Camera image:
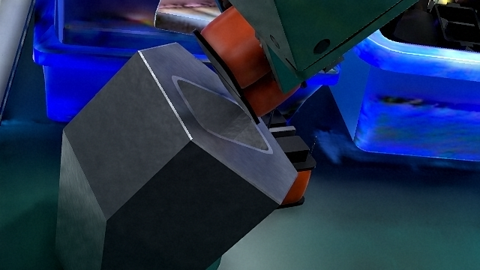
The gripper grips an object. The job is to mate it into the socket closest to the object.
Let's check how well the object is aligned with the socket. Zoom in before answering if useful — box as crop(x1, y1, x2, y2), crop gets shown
crop(100, 0, 330, 230)
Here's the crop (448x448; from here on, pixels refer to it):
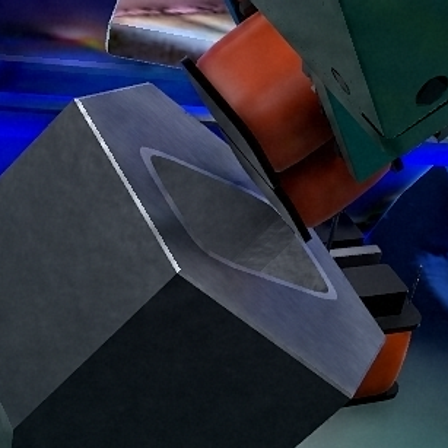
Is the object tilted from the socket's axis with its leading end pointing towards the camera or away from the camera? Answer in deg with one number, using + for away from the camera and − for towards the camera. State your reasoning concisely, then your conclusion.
If it were straight, the object would be seen about 75° from end-on
It's seen about 94° from end-on
Its back end leans 94 - 75 = 19° away from the camera, so its leading end points towards the camera
Final answer: -19
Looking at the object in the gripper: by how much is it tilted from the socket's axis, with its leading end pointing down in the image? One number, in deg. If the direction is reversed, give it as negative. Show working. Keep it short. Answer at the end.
Leading end at (245, 156)
10 mm back along its center line: (280, 130)
If it were straight, that would be at (275, 126)
The difference has a component of 5.3 px down in the image
At about 4.44 px/mm, that's 5.3 / 4.44 = 1.2 mm
Its back end leans asin(1.2 / 10) = 7° that way, so its leading end points up in the image
Final answer: -7
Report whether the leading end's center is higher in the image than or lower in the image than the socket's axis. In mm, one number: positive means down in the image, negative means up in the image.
-11.2
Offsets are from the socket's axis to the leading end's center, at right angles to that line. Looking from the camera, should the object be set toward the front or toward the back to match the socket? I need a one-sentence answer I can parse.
It should be set toward the back.
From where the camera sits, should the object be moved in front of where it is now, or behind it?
behind
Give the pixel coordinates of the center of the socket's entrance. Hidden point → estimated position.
(243, 226)
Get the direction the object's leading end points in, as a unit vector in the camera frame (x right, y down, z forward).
[-0.80, 0.60, -0.04]
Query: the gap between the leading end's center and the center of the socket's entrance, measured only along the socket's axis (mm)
12.4 mm
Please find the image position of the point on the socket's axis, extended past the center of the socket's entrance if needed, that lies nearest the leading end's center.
(281, 190)
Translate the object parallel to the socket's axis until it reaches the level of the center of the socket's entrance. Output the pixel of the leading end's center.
(207, 193)
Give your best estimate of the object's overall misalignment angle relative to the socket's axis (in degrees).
21°
